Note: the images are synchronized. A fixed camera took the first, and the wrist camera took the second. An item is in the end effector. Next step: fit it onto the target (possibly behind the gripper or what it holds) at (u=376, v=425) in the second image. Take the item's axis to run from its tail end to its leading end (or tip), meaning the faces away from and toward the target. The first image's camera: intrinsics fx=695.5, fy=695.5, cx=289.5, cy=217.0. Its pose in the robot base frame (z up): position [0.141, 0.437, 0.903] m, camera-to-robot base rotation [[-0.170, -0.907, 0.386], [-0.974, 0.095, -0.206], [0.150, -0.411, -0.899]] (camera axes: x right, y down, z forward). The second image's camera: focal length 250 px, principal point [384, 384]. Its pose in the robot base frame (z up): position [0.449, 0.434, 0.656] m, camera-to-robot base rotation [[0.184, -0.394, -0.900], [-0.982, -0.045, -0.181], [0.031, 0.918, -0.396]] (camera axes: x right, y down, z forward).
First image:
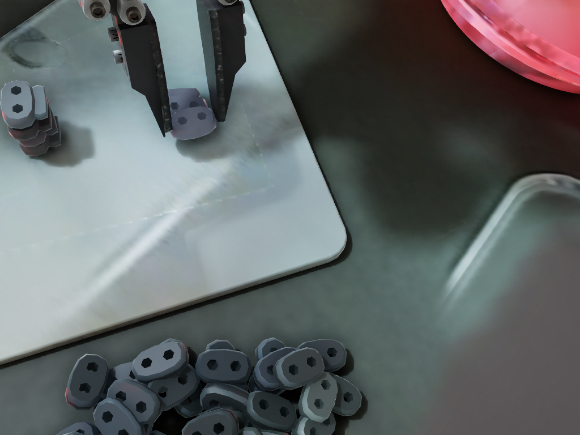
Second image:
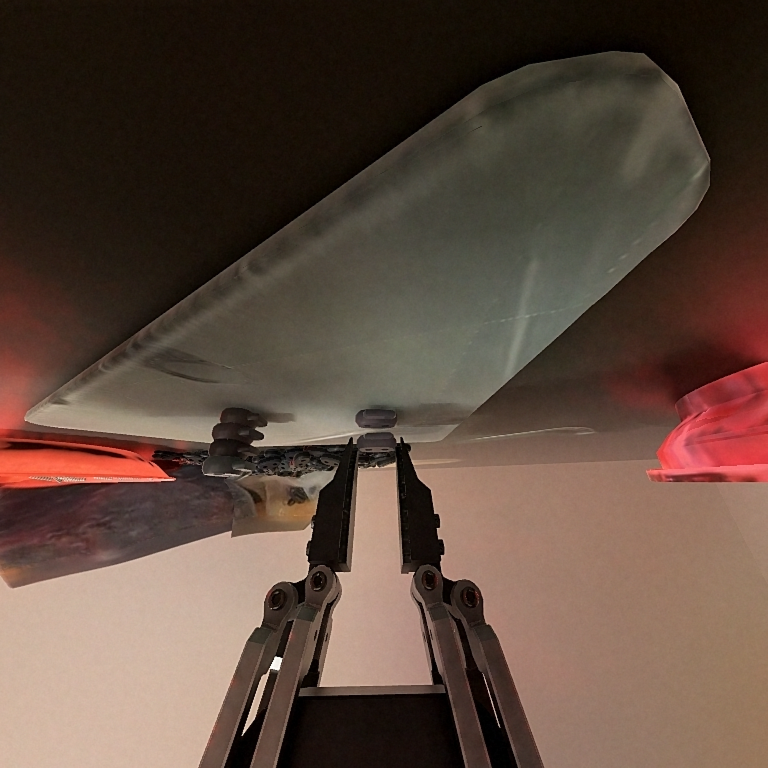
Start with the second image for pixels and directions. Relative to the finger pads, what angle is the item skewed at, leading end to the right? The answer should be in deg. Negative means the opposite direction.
0
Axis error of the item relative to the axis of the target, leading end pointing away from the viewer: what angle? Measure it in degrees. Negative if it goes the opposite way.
5
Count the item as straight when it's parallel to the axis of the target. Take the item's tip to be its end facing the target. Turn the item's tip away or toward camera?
toward
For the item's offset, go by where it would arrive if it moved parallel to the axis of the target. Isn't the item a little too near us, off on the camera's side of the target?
No
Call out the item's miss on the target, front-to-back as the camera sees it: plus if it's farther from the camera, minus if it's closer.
+14.3 mm
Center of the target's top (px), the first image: [184, 105]
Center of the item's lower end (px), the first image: [192, 127]
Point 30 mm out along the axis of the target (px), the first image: [185, 66]
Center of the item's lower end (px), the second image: [376, 436]
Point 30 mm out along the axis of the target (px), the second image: [377, 488]
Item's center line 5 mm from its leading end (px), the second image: [376, 445]
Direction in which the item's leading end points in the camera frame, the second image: [-0.01, -0.88, 0.47]
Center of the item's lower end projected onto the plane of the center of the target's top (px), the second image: [376, 431]
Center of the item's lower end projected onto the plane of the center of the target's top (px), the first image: [192, 131]
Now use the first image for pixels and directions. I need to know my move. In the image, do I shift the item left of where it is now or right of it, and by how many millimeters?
Left of it, 4.1 mm
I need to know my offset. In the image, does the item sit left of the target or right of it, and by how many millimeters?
Right of it, 4.1 mm
